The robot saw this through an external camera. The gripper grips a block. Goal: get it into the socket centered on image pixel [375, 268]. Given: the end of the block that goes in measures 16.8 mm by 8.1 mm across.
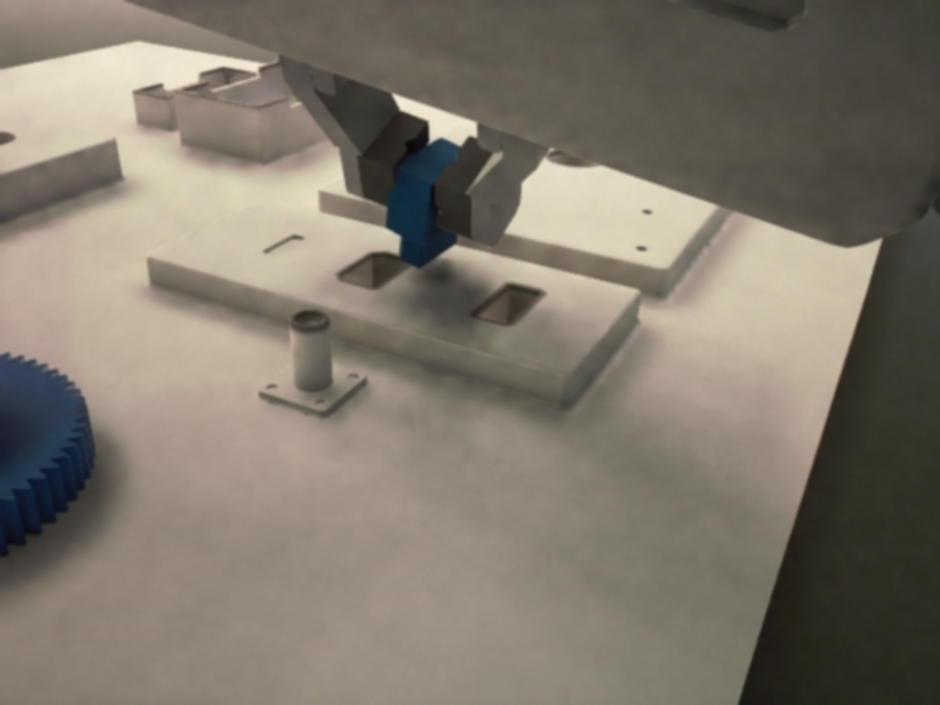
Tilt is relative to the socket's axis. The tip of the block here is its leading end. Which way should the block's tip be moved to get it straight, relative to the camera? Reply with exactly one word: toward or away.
toward

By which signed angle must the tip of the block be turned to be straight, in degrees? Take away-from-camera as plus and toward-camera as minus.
-10°

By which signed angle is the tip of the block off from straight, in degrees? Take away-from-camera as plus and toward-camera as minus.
+10°

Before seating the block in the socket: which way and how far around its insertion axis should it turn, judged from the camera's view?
counterclockwise 7°

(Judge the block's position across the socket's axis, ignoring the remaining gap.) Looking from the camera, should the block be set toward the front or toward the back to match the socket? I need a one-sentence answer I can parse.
It should be set toward the front.

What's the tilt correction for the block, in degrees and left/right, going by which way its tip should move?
4° right

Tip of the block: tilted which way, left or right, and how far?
4° to the left

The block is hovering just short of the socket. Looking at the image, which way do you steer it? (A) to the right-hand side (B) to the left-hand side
B

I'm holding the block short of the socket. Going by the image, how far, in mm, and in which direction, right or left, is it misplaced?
12.7 mm, right
